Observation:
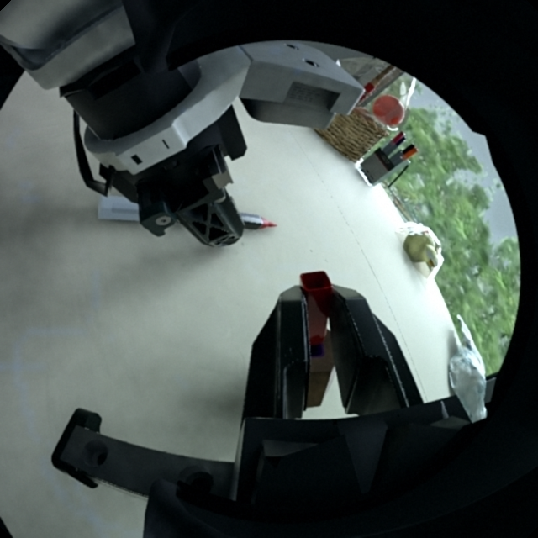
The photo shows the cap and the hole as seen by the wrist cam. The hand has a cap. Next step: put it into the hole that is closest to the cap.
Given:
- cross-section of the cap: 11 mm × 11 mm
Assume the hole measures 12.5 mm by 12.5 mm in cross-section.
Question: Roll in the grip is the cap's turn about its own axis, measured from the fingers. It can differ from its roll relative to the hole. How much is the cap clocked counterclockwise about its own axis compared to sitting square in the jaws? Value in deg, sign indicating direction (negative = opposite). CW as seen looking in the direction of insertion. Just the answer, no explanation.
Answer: 9
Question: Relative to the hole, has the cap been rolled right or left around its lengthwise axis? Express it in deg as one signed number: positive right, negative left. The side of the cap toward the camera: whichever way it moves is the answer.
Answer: 7
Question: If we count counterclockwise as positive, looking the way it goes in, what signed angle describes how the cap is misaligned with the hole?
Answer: 7°
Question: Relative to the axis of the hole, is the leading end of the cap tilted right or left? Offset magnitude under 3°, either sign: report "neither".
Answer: neither
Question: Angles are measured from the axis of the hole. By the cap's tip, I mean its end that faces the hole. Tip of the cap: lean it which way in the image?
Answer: Left
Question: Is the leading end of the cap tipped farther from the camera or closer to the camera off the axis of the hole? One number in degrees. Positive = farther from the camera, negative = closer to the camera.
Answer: 4
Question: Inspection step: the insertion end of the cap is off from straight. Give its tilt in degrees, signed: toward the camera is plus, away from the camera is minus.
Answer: -4°
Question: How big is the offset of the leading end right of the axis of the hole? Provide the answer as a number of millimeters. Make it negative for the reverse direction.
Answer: 0.6
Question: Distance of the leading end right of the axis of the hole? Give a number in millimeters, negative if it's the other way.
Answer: 0.6
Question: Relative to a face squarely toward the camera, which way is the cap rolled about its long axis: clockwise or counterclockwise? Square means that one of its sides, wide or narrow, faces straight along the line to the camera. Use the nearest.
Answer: counterclockwise
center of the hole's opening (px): [308, 346]
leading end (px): [311, 337]
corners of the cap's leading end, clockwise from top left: [298, 331], [318, 327], [324, 344], [303, 347]
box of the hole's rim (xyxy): [295, 336, 323, 356]
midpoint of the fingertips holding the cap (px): [313, 289]
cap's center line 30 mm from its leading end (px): [315, 290]
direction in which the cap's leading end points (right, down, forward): [0.06, 0.80, 0.60]
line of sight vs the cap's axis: 38°
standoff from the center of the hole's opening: 6.7 mm
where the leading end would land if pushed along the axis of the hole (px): [309, 346]
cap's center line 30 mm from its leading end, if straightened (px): [318, 287]
